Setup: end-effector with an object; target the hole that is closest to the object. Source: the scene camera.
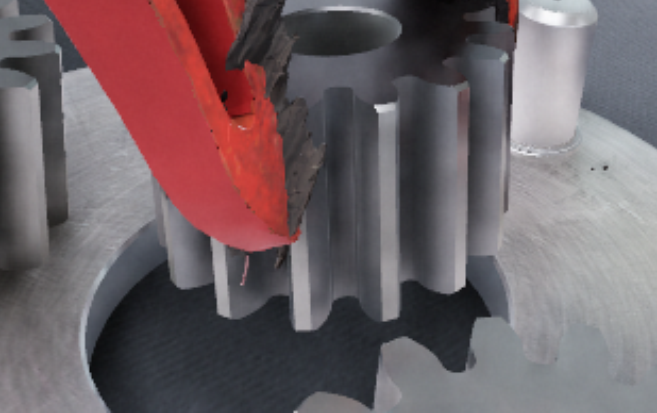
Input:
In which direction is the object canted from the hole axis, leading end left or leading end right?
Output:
Right
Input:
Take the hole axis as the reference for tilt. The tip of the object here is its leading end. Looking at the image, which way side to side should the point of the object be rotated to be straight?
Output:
Left
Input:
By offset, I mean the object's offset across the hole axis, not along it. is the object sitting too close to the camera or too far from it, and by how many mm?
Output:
too far from the camera, 4 mm
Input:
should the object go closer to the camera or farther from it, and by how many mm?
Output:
closer to the camera, 4 mm
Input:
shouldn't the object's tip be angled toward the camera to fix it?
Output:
no
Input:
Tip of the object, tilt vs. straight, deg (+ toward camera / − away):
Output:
4°
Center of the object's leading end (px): (340, 215)
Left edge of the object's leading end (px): (163, 225)
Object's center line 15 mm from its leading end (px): (336, 108)
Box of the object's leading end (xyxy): [160, 134, 507, 332]
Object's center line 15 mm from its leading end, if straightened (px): (349, 112)
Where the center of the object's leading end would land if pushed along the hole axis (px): (335, 271)
